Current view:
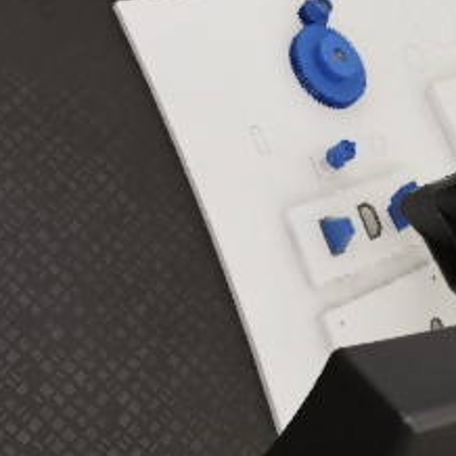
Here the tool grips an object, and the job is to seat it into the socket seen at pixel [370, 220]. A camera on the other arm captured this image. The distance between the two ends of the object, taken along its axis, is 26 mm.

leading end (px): [396, 218]
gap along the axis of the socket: 12.7 mm
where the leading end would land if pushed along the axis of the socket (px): [384, 225]
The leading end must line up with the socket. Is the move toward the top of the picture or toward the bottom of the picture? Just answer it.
up
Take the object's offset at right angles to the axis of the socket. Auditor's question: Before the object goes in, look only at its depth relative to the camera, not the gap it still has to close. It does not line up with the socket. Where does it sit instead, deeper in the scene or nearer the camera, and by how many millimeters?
Deeper in the scene, 8.9 mm
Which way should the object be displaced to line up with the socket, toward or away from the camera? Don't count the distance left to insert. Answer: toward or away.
toward
